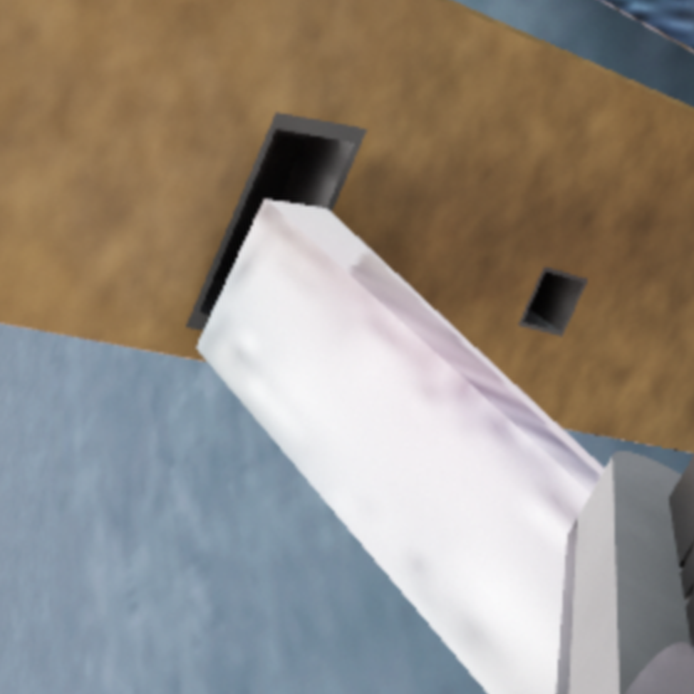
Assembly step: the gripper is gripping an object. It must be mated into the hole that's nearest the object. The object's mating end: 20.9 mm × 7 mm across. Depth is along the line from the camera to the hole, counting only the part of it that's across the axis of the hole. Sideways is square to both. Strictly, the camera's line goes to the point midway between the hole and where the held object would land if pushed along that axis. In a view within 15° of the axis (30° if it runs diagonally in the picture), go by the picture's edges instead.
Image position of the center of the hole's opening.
(277, 227)
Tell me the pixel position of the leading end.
(254, 274)
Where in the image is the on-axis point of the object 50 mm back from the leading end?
(553, 593)
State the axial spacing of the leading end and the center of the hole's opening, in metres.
0.0041 m
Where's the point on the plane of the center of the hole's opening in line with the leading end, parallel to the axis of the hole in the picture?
(239, 259)
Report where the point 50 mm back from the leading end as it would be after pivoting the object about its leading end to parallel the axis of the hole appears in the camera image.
(527, 544)
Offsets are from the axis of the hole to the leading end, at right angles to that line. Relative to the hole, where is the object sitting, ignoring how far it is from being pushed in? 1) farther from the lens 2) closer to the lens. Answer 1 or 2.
2
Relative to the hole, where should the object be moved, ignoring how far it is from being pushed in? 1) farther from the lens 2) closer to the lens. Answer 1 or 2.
1
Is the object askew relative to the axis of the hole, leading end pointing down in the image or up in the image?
Up
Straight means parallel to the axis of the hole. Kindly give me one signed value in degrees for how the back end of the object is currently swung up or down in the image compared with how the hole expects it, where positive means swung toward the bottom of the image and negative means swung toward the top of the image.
+1.8°
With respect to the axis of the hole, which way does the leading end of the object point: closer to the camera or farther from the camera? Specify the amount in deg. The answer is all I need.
Closer, 8.5°
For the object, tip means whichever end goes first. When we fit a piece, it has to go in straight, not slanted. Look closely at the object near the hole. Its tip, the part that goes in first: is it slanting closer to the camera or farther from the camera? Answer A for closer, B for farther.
A
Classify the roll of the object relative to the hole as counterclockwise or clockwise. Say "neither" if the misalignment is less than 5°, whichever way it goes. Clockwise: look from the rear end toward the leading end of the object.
neither
